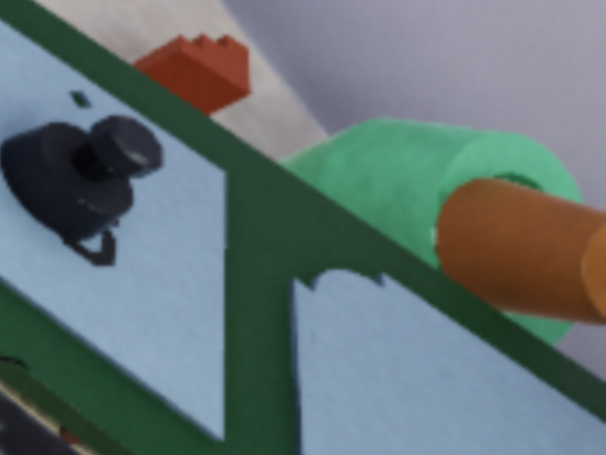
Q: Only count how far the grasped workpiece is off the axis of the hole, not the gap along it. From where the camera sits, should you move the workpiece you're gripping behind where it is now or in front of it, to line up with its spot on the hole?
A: Behind
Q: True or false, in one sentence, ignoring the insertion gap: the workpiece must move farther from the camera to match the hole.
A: True, it must move farther from the camera.
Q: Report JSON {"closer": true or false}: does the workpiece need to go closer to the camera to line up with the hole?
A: {"closer": false}
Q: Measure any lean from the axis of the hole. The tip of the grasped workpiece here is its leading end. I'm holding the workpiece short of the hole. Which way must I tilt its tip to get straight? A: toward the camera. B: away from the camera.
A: A
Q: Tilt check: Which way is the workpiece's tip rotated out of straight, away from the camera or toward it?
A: The tip is rotated 8° away from the camera.
